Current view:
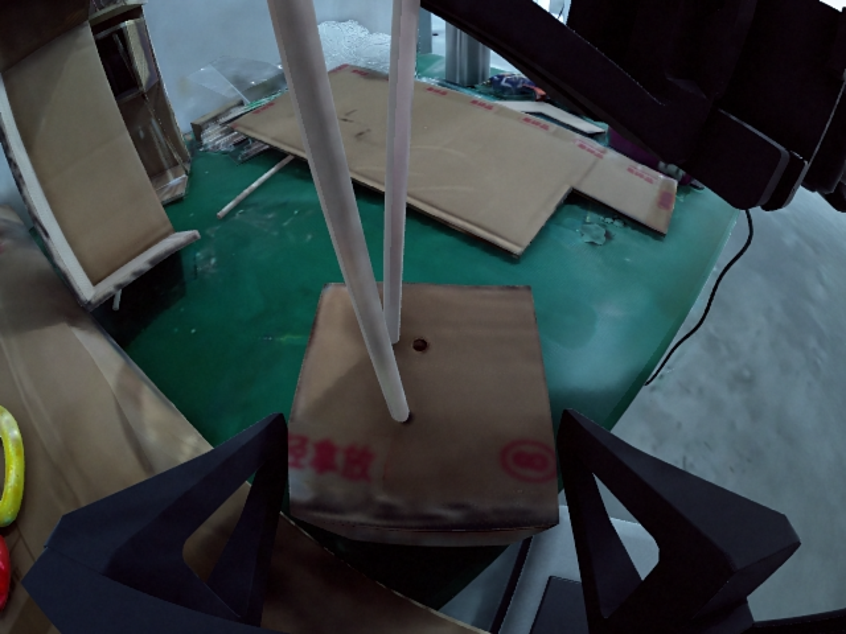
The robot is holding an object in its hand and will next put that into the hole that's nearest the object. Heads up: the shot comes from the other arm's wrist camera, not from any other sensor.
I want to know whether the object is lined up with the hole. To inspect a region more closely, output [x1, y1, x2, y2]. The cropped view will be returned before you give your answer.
[320, 240, 460, 380]
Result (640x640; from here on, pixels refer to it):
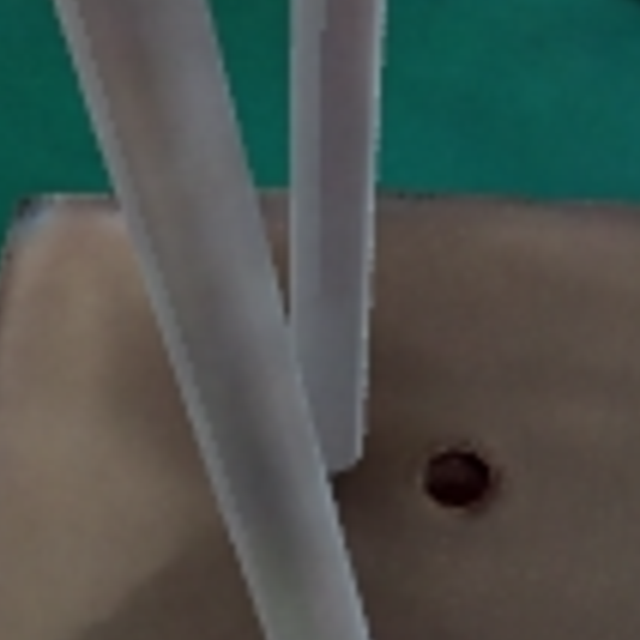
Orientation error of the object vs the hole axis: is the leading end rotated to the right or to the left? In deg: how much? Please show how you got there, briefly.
Leading end at x=326, y=452
30 mm back along its center line: x=335, y=94
If it were straight, that would be at x=279, y=113
The difference has a component of 56.8 px to the right
At about 19.09 px/mm, that's 56.8 / 19.09 = 3.0 mm
Its back end leans asin(3.0 / 30) = 6° that way, so its leading end points to the left
So: left, 6°
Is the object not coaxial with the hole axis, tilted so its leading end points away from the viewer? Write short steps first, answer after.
Leading end at x=326, y=452
30 mm back along its center line: x=335, y=94
If it were straight, that would be at x=279, y=113
The difference has a component of 15.3 px away from the viewer
At about 12.86 px/mm, that's 15.3 / 12.86 = 1.2 mm
Its back end leans asin(1.2 / 30) = 2° that way, so its leading end points toward the viewer
So: no
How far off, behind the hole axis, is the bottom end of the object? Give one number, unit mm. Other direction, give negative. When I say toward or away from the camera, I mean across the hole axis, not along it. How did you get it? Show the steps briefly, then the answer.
Leading end at x=326, y=452, hole at x=456, y=478
Gap along the axis ≈ 0.6 mm
Pushed straight in, it lands at x=327, y=458
Its miss has a component of 31.7 px away from the viewer
Scale that way ≈ 12.56 px/mm
Offset = 31.7 / 12.56 = 2.5 mm
So: +2.5
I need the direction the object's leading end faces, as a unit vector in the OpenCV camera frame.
[-0.08, 0.67, 0.74]
